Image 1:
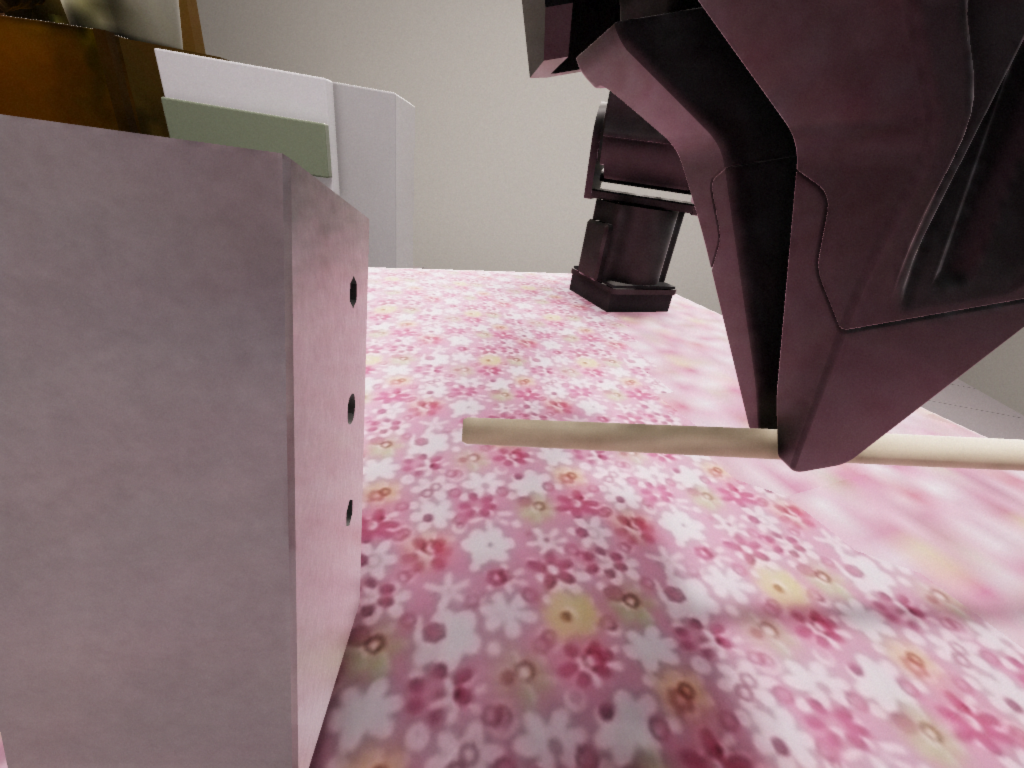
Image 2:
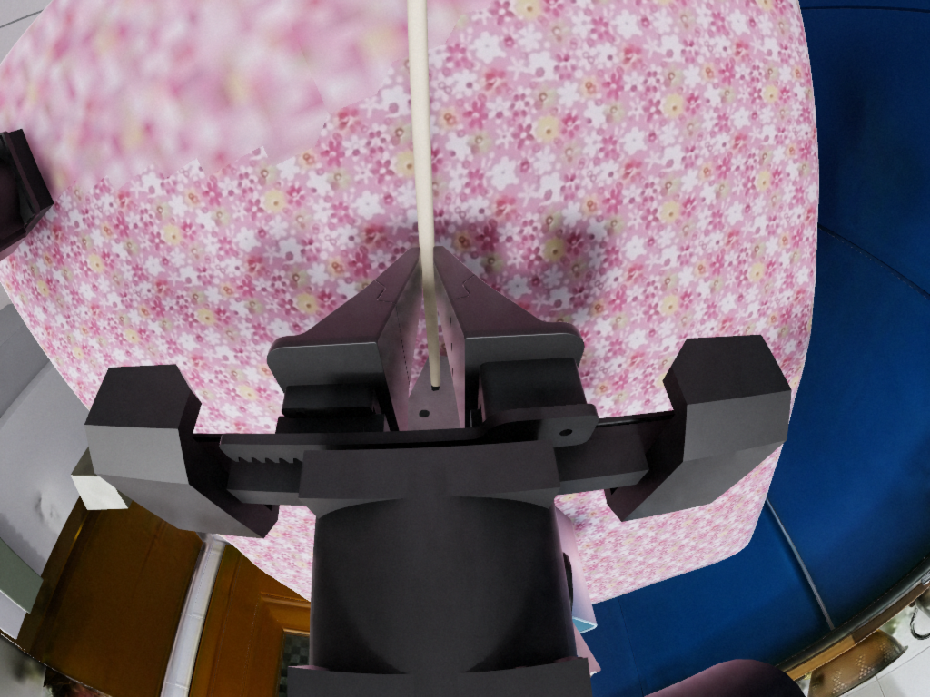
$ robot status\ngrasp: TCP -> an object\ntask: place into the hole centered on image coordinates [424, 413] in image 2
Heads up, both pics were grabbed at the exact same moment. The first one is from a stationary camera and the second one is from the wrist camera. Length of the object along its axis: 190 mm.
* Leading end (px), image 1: [462, 430]
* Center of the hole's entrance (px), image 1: [351, 408]
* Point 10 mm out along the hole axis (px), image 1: [408, 412]
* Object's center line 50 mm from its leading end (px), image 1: [733, 442]
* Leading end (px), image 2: [436, 384]
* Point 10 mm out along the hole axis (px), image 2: [422, 398]
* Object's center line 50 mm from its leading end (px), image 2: [429, 287]
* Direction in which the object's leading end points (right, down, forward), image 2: [0.01, 0.82, 0.57]
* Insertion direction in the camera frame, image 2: [0.02, 0.83, 0.56]
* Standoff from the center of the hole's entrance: 19.8 mm
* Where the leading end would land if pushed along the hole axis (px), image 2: [438, 415]
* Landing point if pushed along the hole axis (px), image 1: [340, 423]
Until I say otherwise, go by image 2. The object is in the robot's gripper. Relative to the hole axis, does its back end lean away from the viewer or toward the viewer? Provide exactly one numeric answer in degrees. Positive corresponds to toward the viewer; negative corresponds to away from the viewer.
1
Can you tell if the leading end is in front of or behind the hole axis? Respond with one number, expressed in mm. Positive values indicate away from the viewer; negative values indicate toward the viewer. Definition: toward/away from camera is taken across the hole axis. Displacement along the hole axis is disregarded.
-2.1
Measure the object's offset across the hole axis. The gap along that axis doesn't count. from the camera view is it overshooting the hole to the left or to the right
to the right
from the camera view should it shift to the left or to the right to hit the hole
to the left
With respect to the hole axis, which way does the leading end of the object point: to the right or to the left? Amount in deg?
0 deg
